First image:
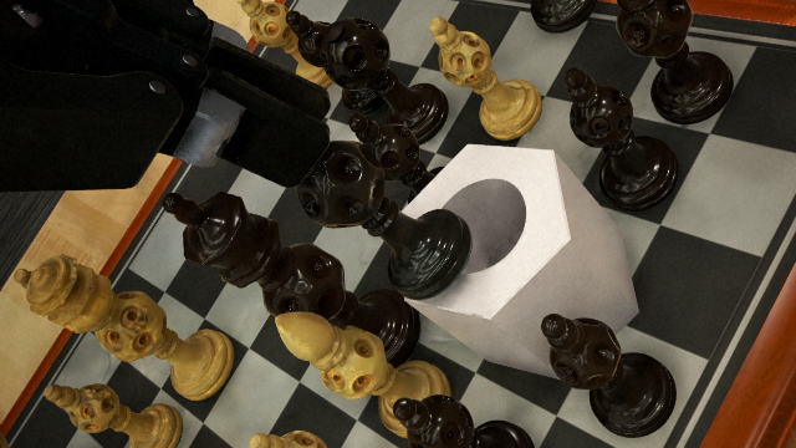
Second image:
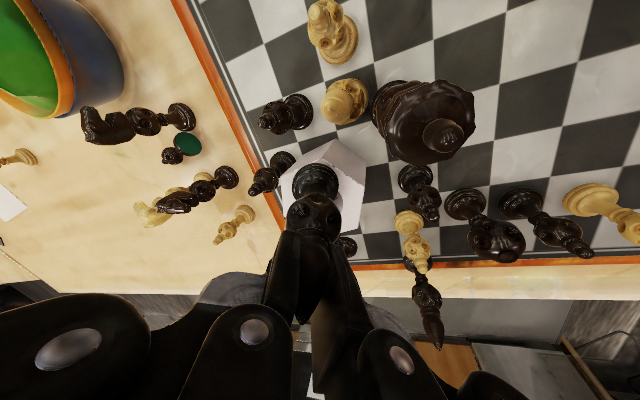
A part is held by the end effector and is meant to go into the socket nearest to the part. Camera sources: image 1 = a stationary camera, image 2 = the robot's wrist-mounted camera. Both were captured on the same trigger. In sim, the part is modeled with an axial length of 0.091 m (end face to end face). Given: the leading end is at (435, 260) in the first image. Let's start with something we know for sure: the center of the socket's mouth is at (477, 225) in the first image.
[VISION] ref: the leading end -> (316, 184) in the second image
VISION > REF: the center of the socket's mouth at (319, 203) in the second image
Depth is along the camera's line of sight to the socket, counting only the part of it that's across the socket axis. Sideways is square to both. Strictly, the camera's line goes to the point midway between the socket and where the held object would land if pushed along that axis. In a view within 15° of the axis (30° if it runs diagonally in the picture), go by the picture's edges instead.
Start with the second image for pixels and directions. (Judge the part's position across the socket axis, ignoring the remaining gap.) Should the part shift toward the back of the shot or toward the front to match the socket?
Toward the back
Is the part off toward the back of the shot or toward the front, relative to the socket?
Toward the front
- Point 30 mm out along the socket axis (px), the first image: (430, 181)
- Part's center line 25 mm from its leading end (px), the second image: (314, 202)
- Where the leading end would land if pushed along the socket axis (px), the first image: (443, 266)
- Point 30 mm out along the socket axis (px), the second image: (309, 228)
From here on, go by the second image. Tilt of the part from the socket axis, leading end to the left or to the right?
Left
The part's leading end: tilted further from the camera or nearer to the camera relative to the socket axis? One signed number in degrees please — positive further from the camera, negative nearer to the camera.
+7
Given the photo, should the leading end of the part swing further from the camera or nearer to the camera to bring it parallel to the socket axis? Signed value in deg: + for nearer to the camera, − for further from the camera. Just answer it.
+7
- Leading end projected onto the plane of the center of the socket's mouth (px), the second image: (317, 181)
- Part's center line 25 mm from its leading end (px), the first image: (385, 220)
